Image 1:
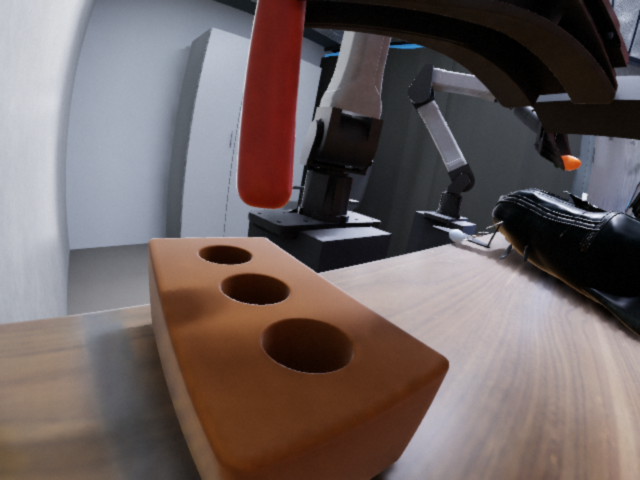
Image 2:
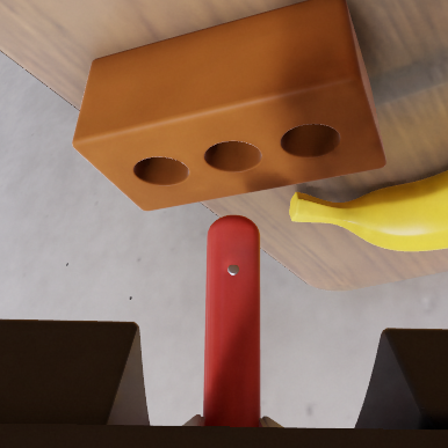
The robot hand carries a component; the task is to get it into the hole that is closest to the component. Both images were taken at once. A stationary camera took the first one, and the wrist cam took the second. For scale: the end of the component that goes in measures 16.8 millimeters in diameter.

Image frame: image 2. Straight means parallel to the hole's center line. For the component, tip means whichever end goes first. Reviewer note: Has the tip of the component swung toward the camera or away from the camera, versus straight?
The tip has swung 3.4° toward the camera.

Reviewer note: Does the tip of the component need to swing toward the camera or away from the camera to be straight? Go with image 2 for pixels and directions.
The tip needs to swing 3.4° away from the camera.
